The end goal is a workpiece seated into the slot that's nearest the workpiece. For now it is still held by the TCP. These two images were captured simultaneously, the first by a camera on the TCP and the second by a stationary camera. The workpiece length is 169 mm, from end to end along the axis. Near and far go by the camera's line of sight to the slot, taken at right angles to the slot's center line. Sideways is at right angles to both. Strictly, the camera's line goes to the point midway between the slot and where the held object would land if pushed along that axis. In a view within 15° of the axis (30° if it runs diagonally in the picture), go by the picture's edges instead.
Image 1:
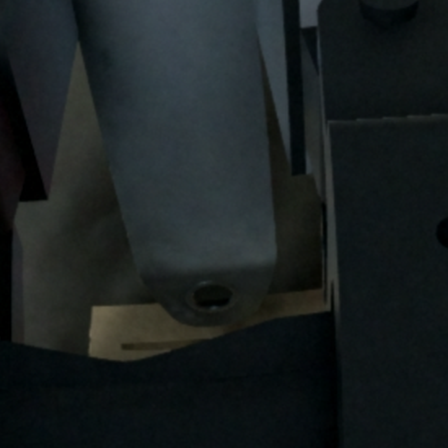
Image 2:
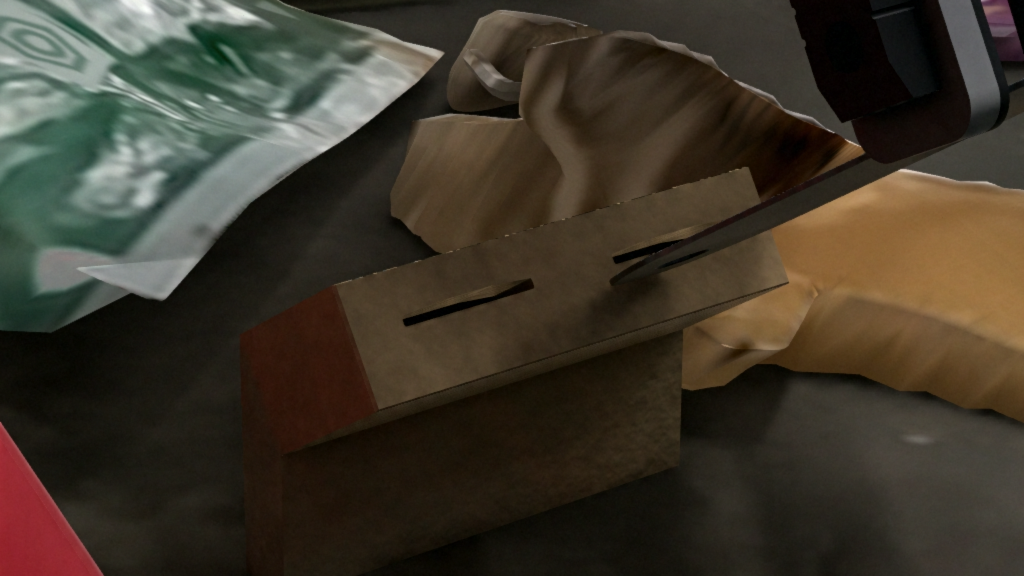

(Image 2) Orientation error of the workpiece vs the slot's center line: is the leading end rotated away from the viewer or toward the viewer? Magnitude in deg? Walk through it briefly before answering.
If it were straight, the workpiece would be seen about 35° from end-on
It's seen about 38° from end-on
Its tail end leans 38 - 35 = 3° away from the viewer, so its leading end points toward the viewer
Answer: toward, 3 degrees
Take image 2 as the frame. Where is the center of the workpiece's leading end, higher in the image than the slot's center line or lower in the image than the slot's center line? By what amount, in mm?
lower, 2.7 mm
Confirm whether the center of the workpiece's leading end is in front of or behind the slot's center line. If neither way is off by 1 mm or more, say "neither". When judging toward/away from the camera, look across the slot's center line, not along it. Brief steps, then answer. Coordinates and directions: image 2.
Image 2: leading end at (638, 276), slot at (673, 239)
Image 1: leading end at (217, 324), slot at (176, 344)
Let g be the gap along the axis, d the offset away from image 2's camera, and s the offset downward in image 2
s ≈ 2.7 mm
In image 2 it looks -6.9 mm out along the axis: 0.58 g + 0.81 d = -6.9
In image 1 it looks 8.9 mm across the axis (right is positive): -1.0 d - 0.03 s = 8.9
Solving: g = 0.6 mm, d = -9.0 mm
Answer: in front
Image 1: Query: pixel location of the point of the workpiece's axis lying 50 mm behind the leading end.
(188, 155)
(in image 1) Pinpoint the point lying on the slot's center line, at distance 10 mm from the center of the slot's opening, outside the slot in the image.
(172, 317)
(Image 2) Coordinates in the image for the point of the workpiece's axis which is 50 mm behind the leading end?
(846, 179)
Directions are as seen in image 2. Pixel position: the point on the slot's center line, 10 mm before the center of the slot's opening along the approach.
(709, 222)
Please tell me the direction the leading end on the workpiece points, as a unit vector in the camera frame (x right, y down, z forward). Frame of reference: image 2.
[-0.53, 0.26, 0.81]
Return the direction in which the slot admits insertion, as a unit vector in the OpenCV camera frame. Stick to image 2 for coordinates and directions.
[-0.49, 0.24, 0.84]
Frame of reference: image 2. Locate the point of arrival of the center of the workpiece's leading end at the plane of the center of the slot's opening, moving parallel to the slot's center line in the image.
(636, 277)
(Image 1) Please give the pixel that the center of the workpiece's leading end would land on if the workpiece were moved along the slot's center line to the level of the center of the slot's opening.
(217, 326)
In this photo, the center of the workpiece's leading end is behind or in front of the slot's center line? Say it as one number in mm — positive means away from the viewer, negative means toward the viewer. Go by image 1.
3.4
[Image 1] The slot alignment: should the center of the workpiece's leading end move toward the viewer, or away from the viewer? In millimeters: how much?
toward, 3.4 mm
